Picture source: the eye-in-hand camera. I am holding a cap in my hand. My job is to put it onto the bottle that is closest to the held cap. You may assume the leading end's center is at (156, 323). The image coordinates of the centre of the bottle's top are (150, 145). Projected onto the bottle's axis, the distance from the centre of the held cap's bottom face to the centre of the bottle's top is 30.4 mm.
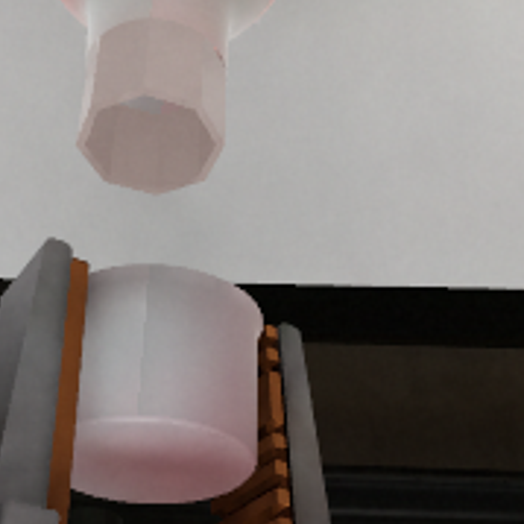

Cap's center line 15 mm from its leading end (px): (150, 417)
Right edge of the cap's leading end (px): (262, 331)
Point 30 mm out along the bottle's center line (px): (137, 293)
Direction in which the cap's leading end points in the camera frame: [0.02, -0.81, 0.58]
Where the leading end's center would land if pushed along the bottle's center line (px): (166, 175)
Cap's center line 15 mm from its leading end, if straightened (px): (151, 414)

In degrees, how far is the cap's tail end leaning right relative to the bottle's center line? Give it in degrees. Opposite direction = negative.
-0.3

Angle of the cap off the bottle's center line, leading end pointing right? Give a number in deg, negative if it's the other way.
+0.3

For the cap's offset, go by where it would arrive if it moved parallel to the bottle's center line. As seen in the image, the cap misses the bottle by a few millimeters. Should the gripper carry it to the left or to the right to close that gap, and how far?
To the left, 3.1 mm

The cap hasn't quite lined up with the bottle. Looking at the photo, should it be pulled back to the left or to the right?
It should be pulled back to the left.

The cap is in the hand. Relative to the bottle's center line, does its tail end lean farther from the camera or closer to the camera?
Farther

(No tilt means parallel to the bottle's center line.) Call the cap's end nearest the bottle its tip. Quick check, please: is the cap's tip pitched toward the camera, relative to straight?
Yes

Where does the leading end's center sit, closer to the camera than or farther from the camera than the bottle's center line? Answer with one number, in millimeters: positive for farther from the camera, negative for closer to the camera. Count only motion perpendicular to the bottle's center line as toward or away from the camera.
+6.9

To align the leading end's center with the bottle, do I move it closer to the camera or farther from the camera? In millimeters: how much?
6.9 mm closer
